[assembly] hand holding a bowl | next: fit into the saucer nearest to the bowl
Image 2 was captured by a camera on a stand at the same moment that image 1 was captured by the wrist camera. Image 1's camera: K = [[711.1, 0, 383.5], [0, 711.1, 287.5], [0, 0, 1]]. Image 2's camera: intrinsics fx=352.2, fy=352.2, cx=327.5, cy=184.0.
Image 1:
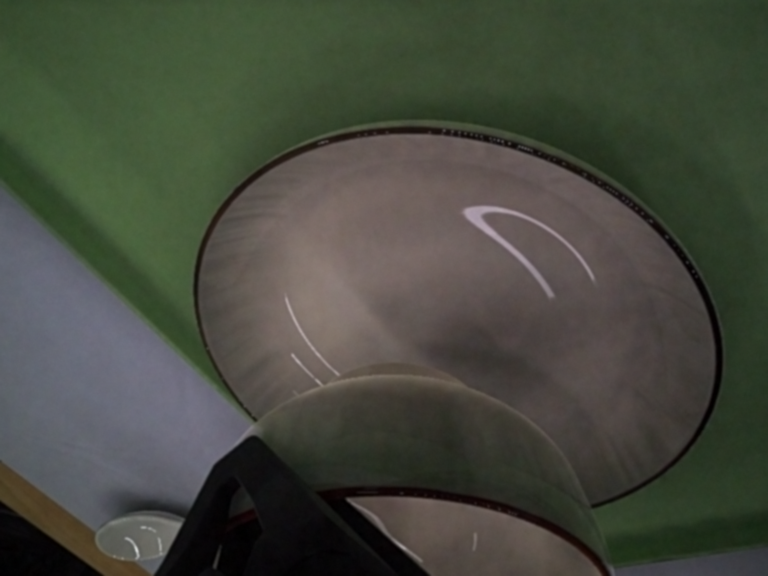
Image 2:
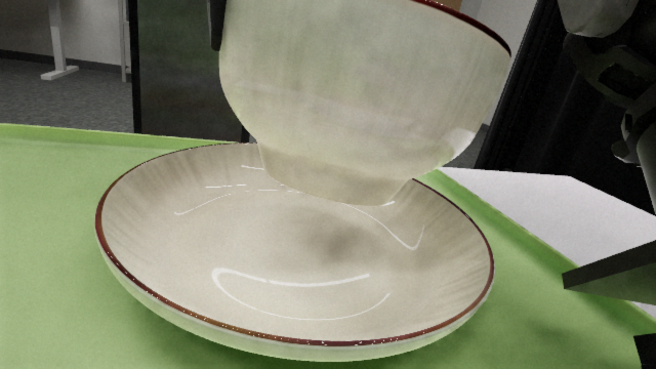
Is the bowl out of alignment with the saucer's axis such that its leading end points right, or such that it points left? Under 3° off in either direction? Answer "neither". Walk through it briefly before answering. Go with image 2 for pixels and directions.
Leading end at (327, 183)
50 mm back along its center line: (355, 71)
If it were straight, that would be at (348, 69)
The difference has a component of 8.2 px right
At about 2.43 px/mm, that's 8.2 / 2.43 = 3.4 mm
Its rear end leans asin(3.4 / 50) = 4° that way, so its leading end points left
=> Left

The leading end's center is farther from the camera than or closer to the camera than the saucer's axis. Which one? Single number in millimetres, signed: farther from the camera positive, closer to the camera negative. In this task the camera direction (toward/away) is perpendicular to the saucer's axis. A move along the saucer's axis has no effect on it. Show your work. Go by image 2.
Image 2: leading end at (327, 183), saucer at (307, 199)
Image 1: leading end at (398, 418), saucer at (436, 367)
Let g be the gap along the axis, d the offset away from image 2's camera, and s the offset to the right in image 2
s ≈ 7.7 mm
In image 2 it looks 8.7 mm out along the axis: 0.9 g + 0.43 d - 0.01 s = 8.7
In image 1 it looks -7.9 mm across the axis (right is positive): 0.89 d + 0.46 s = -7.9
Solving: g = 15.9 mm, d = -12.9 mm
=> -12.9

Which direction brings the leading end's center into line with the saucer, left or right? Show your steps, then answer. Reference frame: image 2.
Leading end at (327, 183), saucer at (307, 199)
Gap along the axis ≈ 16.0 mm
Pushed straight in, it lands at (321, 214)
Its miss has a component of 15.7 px right
Scale that way ≈ 2.05 px/mm
Offset = 15.7 / 2.05 = 7.7 mm
=> Left

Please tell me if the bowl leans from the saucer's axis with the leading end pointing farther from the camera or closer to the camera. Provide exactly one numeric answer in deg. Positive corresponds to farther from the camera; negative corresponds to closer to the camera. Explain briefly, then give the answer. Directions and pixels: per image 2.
If it were straight, the bowl would be seen about 68° from end-on
It's seen about 78° from end-on
Its rear end leans 78 - 68 = 10° farther from the camera, so its leading end points closer to the camera
=> -10

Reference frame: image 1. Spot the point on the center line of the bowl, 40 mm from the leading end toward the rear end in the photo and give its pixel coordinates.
(392, 525)

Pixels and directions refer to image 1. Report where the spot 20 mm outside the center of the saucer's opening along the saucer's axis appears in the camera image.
(424, 411)

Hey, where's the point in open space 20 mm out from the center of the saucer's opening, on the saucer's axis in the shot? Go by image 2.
(314, 162)

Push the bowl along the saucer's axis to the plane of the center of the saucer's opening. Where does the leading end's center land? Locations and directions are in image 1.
(408, 384)
